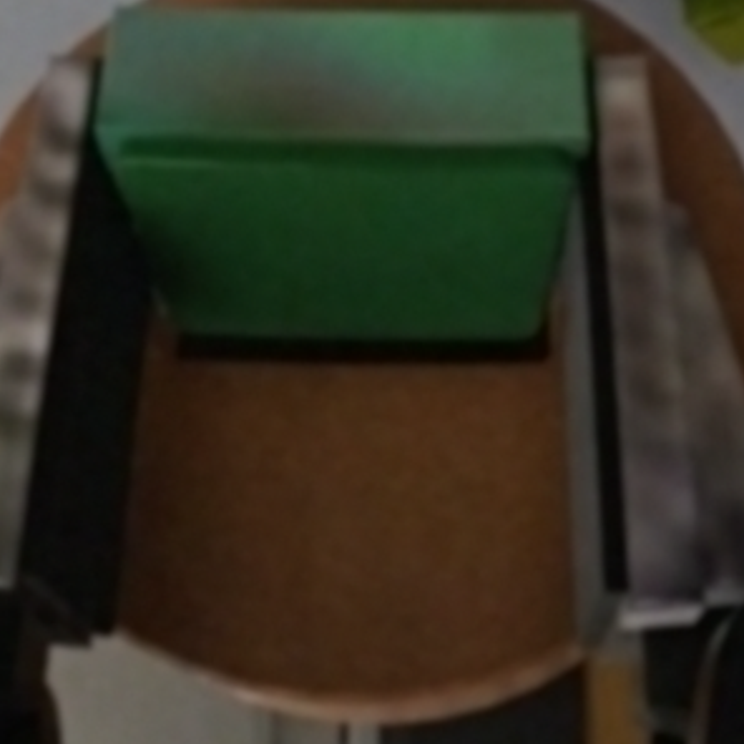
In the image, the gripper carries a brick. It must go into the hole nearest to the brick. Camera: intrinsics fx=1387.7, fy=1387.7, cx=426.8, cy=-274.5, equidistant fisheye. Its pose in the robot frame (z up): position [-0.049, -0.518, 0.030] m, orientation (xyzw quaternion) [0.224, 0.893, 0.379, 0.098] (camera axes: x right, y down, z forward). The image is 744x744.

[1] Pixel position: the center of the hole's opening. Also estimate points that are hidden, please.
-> [351, 280]
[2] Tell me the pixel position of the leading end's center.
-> [354, 282]
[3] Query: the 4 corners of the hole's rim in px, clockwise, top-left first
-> [156, 196], [555, 197], [562, 362], [139, 356]
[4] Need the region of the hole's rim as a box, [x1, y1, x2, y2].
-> [139, 196, 562, 362]
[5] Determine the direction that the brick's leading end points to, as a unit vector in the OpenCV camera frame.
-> [-0.02, 0.73, 0.68]
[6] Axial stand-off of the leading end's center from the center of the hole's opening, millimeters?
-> 4 mm
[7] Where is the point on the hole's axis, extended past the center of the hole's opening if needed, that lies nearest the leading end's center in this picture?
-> [347, 262]
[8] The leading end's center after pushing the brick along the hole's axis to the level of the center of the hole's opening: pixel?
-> [357, 299]
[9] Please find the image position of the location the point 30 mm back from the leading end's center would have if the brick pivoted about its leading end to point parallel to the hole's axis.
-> [319, 118]
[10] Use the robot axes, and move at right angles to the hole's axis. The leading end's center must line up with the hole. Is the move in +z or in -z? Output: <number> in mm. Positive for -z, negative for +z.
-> 2
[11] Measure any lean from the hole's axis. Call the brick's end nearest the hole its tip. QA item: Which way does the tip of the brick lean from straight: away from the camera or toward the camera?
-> The tip leans 2.2° toward the camera.
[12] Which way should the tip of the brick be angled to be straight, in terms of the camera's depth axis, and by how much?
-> Away from the camera, 2.2°
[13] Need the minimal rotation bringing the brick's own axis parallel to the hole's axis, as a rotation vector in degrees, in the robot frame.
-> [-3, 1, 3]
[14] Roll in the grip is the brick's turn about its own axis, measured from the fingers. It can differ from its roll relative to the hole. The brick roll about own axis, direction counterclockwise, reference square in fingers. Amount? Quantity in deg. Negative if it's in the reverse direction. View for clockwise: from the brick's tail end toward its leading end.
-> 0.5
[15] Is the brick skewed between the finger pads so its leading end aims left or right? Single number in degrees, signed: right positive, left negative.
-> -2.4
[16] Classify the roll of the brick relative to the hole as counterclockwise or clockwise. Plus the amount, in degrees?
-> counterclockwise, 0.6°
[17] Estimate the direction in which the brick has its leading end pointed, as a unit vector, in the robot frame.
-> [0.49, 0.87, 0.05]
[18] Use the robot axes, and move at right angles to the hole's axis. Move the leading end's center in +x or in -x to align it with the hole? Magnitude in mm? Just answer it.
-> +x, 1 mm
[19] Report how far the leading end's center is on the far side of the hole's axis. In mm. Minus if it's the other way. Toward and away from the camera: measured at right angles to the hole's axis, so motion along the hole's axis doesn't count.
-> -2
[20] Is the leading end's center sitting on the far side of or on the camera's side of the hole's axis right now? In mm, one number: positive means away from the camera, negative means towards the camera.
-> -2
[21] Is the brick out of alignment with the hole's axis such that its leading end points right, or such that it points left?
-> left
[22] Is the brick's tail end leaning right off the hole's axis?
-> yes
